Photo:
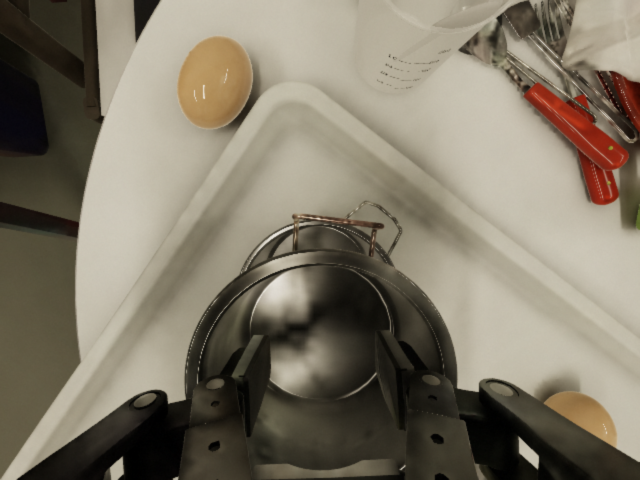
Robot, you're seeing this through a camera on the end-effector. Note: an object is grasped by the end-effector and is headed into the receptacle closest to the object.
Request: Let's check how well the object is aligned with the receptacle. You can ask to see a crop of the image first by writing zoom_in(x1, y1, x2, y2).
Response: zoom_in(80, 90, 450, 460)
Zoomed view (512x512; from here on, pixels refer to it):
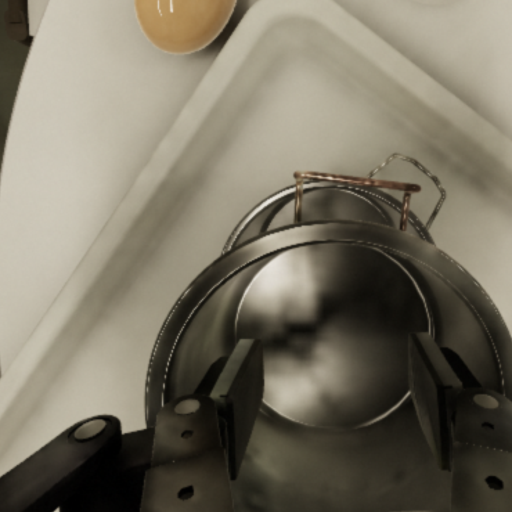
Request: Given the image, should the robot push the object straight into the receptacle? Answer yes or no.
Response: No. Move the object 13 mm nearer to the camera. Then push it straight in.
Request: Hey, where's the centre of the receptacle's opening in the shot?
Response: (330, 295)
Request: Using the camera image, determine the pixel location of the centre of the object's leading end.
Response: (332, 335)
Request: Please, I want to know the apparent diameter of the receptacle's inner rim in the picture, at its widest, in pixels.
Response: 215
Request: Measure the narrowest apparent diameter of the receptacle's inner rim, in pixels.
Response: 209
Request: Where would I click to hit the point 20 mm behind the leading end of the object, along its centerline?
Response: (333, 361)
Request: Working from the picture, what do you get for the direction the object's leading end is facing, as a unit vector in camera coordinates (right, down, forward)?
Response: [-0.01, -0.08, 1.00]
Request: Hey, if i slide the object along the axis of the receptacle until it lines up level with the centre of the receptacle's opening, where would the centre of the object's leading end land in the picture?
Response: (332, 325)
